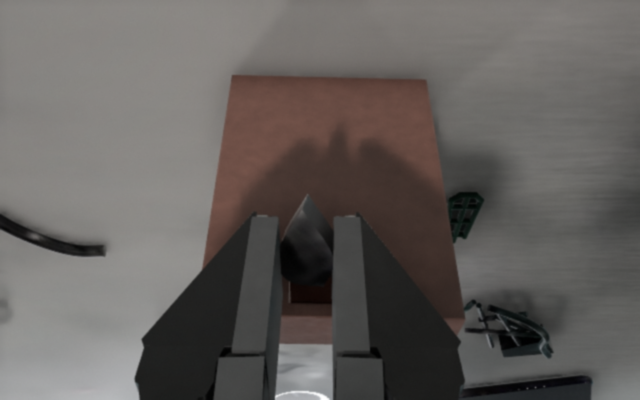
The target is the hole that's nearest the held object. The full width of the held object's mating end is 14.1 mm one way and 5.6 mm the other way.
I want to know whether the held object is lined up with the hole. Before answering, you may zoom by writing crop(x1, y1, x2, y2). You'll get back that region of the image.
crop(220, 200, 390, 370)
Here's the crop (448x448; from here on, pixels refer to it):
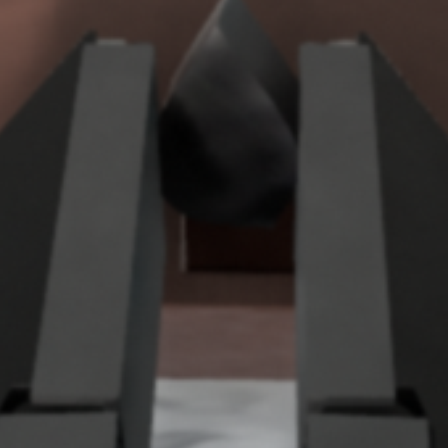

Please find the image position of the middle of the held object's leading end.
(228, 204)

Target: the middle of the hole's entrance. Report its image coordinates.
(263, 237)

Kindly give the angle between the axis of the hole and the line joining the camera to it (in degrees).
28

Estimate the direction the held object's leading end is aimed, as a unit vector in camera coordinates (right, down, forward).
[-0.03, 0.76, 0.65]

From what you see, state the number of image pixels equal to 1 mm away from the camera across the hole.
8.7

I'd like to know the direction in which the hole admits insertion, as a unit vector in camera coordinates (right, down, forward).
[-0.02, 0.60, 0.80]

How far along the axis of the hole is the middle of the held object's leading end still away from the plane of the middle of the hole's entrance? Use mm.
12.0 mm

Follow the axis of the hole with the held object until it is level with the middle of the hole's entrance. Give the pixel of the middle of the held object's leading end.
(227, 262)

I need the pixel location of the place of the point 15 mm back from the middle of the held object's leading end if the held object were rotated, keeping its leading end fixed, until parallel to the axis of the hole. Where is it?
(229, 120)

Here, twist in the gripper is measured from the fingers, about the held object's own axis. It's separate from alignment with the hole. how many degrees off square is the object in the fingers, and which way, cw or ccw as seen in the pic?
11° cw

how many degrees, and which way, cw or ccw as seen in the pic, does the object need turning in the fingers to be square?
11° ccw

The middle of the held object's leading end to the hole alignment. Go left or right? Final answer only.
right

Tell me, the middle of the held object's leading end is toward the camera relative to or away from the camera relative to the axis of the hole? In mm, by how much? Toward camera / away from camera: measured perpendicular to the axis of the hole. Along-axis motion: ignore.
3.1 mm toward

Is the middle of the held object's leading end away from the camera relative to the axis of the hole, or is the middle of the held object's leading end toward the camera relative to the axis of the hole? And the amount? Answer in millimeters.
3.1 mm toward

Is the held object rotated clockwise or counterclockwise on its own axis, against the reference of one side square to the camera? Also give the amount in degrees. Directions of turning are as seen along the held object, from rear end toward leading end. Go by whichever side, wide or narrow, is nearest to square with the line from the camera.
12° clockwise

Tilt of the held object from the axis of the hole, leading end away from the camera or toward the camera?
toward

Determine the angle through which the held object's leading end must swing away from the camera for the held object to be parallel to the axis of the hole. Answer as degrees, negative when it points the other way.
12

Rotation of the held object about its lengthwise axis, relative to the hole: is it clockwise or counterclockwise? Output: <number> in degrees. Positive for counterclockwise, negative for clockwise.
-12

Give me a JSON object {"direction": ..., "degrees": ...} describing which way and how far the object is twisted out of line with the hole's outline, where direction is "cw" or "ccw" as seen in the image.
{"direction": "cw", "degrees": 12}

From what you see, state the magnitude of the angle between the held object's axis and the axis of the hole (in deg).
12
